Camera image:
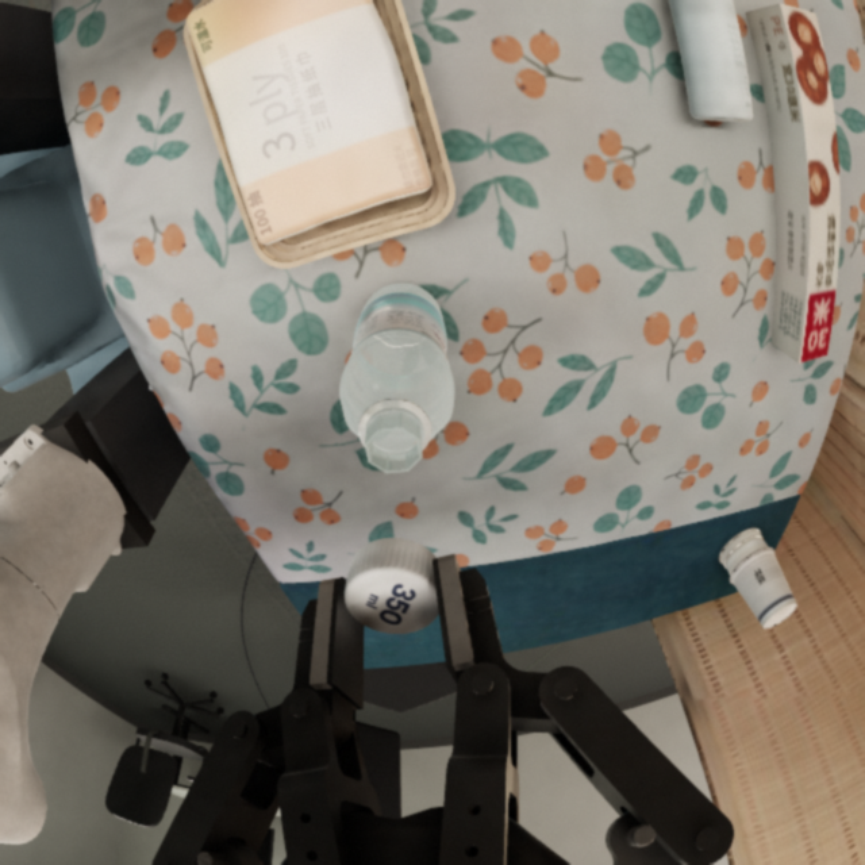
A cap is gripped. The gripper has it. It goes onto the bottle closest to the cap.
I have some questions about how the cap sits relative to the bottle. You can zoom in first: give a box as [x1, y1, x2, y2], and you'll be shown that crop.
[220, 310, 540, 630]
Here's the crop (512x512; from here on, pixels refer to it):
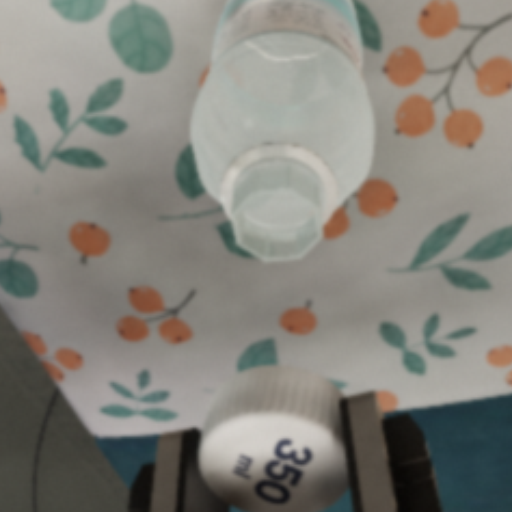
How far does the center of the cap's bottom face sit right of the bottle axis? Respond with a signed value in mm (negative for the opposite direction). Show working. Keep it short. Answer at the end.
Leading end at (280, 421), bottle at (277, 226)
Gap along the axis ≈ 56.8 mm
Pushed straight on, it lands at (285, 247)
Its miss has a component of 9.5 px right
Scale that way ≈ 3.86 px/mm
Offset = 9.5 / 3.86 = 2.5 mm
=> 2.5
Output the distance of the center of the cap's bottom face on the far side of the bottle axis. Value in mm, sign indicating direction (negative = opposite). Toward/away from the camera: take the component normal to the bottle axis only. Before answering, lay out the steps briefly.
Leading end at (280, 421), bottle at (277, 226)
Gap along the axis ≈ 56.8 mm
Pushed straight on, it lands at (285, 247)
Its miss has a component of 20.7 px away from the camera
Scale that way ≈ 3.06 px/mm
Offset = 20.7 / 3.06 = 6.8 mm
=> 6.8
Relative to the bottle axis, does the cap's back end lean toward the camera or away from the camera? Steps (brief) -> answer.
If it were straight, the cap would be seen about 52° from end-on
It's seen about 43° from end-on
Its back end leans 52 - 43 = 9° toward the camera, so its leading end points away from the camera
=> toward
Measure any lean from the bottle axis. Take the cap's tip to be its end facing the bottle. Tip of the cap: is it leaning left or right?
Right.
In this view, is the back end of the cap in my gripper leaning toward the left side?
Yes
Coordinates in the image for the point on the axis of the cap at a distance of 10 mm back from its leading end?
(276, 455)
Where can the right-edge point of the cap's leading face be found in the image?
(354, 426)
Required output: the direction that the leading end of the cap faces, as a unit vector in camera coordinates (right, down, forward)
[0.01, -0.41, 0.91]
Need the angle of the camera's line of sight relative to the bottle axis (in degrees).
37
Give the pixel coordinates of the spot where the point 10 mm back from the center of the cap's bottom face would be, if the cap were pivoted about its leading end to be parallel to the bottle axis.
(280, 461)
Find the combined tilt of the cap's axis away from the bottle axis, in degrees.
10
